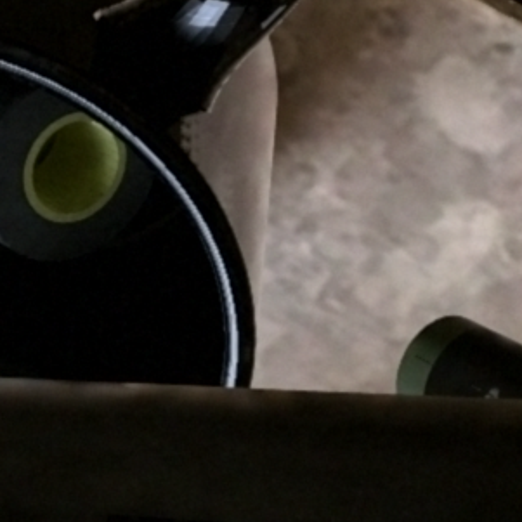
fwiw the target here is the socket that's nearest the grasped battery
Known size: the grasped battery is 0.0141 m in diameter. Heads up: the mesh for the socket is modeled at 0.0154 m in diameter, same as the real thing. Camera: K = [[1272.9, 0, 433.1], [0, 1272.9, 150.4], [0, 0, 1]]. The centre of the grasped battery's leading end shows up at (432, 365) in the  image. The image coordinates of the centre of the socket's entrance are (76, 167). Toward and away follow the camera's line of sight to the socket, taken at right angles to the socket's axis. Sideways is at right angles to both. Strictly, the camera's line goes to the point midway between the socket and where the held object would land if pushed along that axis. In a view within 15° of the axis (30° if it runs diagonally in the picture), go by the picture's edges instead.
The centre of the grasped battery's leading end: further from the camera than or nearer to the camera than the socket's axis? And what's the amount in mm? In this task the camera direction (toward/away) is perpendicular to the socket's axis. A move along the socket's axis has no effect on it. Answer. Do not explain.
further, 3.6 mm

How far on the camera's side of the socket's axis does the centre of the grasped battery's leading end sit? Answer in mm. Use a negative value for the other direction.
-3.6

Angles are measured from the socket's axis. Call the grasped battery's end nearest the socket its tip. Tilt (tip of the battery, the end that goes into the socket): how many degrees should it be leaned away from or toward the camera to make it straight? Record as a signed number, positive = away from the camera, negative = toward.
-9°

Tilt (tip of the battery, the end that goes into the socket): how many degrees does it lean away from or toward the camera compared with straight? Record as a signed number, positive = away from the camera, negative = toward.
9°
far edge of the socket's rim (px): (110, 186)
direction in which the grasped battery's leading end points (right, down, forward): [-0.65, -0.22, 0.73]
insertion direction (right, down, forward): [-0.73, -0.30, 0.62]

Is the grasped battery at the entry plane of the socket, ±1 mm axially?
no
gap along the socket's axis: 74.5 mm
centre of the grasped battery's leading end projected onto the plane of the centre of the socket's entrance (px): (92, 176)
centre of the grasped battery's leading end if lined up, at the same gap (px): (417, 358)
